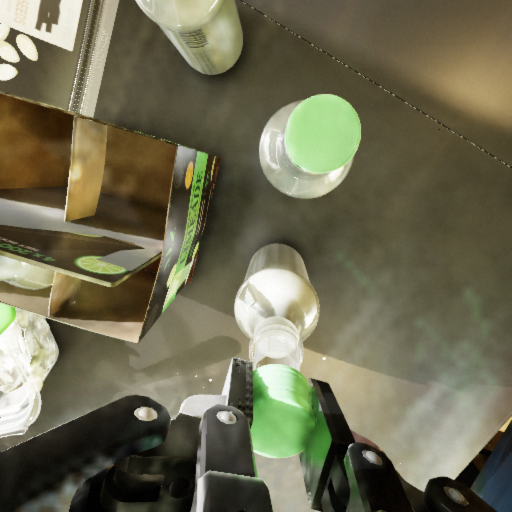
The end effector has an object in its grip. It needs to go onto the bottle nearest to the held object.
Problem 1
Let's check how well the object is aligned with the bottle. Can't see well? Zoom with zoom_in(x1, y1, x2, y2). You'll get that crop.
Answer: zoom_in(190, 310, 320, 440)
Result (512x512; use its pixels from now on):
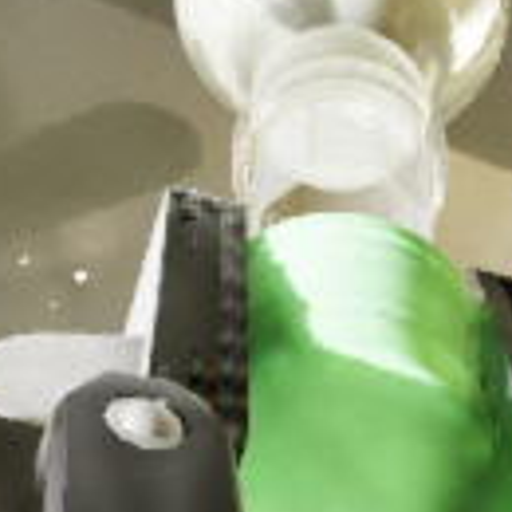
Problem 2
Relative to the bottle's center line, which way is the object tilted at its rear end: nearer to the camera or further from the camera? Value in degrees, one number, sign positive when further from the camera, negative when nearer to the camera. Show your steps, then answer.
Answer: If it were straight, the object would be seen about 35° from end-on
It's seen about 41° from end-on
Its rear end leans 41 - 35 = 6° further from the camera, so its leading end points nearer to the camera
So: 6
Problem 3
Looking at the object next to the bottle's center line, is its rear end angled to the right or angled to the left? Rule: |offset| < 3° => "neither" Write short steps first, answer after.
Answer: Leading end at [339, 323]
10 mm back along its center line: [339, 404]
If it were straight, that would be at [338, 394]
The difference has a component of 0.9 px to the right
At about 11.62 px/mm, that's 0.9 / 11.62 = 0.1 mm
Its rear end leans asin(0.1 / 10) = 1° that way, so its leading end points to the left
So: neither
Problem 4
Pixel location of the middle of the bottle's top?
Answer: [338, 247]
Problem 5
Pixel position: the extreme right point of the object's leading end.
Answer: [475, 326]
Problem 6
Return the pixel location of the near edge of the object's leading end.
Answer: [340, 210]
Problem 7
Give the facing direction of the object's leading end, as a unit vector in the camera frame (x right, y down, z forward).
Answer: [0.05, -0.33, 0.94]
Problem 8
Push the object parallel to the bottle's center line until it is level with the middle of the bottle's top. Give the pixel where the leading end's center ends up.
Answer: [340, 247]
